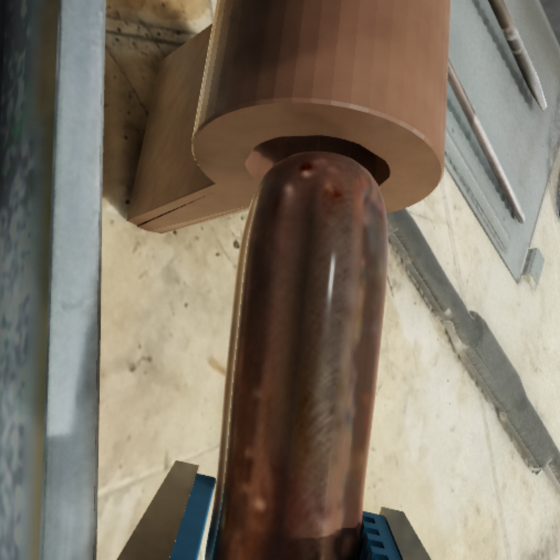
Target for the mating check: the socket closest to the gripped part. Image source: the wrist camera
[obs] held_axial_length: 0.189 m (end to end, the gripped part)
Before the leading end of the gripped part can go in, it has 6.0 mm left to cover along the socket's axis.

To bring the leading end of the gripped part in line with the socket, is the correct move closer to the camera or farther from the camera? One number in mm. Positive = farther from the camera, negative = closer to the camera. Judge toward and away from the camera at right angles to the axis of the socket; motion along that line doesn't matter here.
15
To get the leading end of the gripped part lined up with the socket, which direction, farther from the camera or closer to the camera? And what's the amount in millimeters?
farther, 15 mm
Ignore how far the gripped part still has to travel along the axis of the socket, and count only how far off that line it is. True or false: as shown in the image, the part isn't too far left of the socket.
True
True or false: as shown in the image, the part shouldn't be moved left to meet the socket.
False
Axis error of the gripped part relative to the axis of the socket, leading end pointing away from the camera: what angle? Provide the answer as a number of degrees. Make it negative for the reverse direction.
-1
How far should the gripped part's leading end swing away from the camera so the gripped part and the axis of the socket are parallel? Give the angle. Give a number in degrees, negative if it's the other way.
1
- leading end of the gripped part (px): (323, 162)
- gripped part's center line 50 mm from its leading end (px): (292, 454)
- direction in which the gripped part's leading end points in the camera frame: [0.09, -0.94, 0.32]
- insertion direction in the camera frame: [0.09, -0.94, 0.34]
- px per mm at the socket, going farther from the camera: 2.2
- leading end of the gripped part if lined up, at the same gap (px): (314, 197)
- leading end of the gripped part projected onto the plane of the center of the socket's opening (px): (326, 132)
